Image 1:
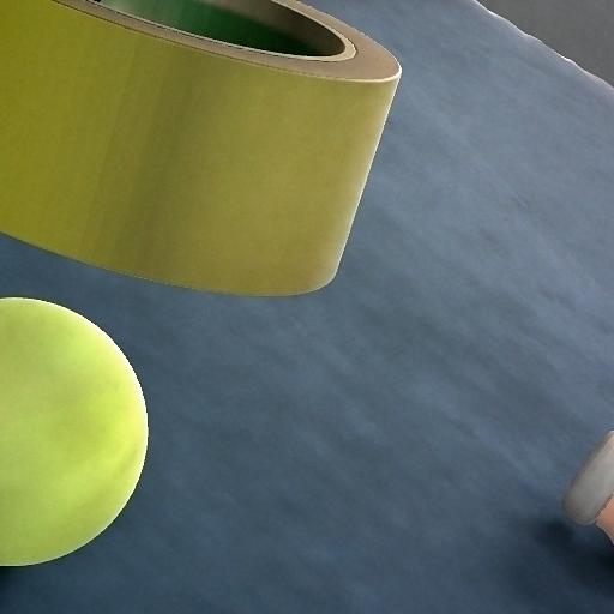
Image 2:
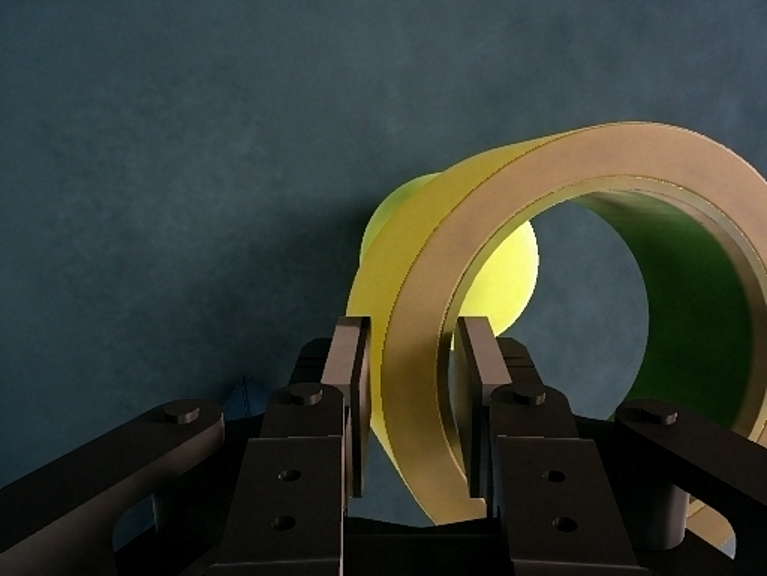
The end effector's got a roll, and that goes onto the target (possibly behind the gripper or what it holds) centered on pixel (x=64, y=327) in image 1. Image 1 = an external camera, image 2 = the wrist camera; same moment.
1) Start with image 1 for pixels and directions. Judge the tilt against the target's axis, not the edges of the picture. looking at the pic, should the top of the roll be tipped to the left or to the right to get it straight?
right
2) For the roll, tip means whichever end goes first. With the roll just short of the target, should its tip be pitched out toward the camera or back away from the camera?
Back away from the camera
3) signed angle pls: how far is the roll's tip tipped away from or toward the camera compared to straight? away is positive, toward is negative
-9°
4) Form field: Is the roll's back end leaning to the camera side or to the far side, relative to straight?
The back end leans 9° to the far side.
